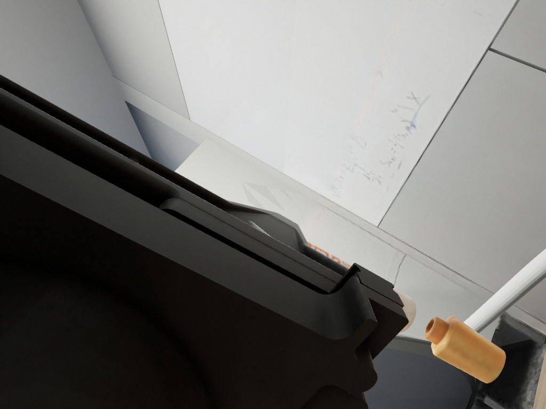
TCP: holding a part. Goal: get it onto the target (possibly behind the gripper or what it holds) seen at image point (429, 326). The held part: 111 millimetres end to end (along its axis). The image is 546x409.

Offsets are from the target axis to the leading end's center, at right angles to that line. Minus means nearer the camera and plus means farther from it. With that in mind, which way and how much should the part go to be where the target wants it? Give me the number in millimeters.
-5.0 mm
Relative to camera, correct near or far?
Near
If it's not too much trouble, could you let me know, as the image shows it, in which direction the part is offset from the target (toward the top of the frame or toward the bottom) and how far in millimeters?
Toward the bottom of the frame, 2.1 mm
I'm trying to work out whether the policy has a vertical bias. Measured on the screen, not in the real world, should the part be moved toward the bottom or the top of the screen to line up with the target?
Top
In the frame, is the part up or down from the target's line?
It's down from the line in the frame.
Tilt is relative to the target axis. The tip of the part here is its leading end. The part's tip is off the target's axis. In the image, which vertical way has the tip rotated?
Up
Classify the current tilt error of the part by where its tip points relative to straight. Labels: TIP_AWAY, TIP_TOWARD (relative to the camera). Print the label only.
TIP_AWAY
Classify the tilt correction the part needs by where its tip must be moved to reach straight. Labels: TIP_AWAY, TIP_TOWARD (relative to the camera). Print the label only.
TIP_TOWARD
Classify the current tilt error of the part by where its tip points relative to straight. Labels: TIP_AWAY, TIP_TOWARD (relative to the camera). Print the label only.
TIP_AWAY
